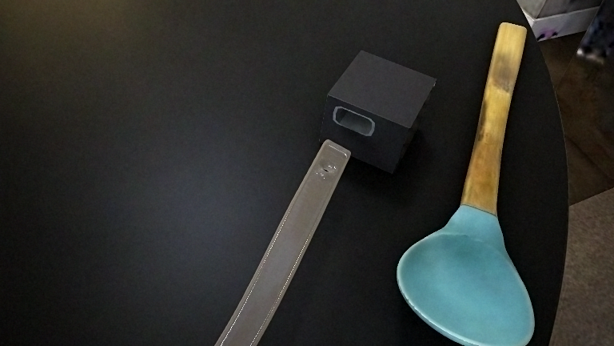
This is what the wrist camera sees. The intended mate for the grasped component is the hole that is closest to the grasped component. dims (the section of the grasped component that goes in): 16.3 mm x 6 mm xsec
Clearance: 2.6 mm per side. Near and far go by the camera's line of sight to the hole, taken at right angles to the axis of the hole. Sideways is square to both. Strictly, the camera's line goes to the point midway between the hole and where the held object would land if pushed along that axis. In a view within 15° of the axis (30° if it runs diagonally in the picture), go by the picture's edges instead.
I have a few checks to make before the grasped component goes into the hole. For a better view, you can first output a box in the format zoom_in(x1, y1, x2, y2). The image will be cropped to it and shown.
zoom_in(270, 90, 440, 260)
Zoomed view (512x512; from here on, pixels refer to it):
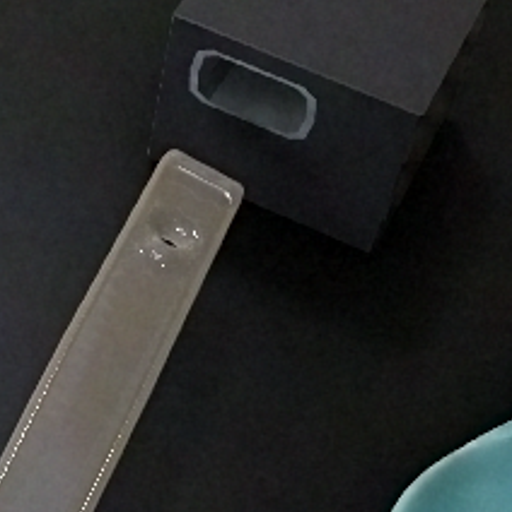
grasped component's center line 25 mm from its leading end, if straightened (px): (143, 264)
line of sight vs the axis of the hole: 44 degrees
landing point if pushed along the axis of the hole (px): (242, 116)
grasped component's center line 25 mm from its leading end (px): (158, 260)
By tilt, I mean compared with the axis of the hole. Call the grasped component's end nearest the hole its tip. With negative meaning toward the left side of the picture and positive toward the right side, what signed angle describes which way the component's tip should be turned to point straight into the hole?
+4°
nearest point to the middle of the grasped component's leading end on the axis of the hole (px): (213, 152)
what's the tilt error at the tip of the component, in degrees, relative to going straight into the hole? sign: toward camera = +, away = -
-6°
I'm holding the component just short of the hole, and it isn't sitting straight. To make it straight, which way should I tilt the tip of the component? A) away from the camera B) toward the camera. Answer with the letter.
B
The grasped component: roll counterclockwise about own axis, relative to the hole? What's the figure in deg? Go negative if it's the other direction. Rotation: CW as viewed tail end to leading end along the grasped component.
-12
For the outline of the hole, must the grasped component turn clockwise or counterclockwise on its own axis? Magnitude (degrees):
12 degrees counterclockwise
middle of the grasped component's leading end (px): (204, 173)
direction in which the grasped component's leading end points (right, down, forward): [0.35, -0.62, 0.70]
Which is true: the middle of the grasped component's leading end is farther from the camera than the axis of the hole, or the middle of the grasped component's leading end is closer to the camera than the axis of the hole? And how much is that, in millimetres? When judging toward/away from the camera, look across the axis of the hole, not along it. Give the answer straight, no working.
5.7 mm farther
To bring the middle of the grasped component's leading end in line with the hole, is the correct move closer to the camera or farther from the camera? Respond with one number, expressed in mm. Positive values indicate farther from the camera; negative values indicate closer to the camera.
-5.7
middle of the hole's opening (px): (251, 94)
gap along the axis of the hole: 17.2 mm
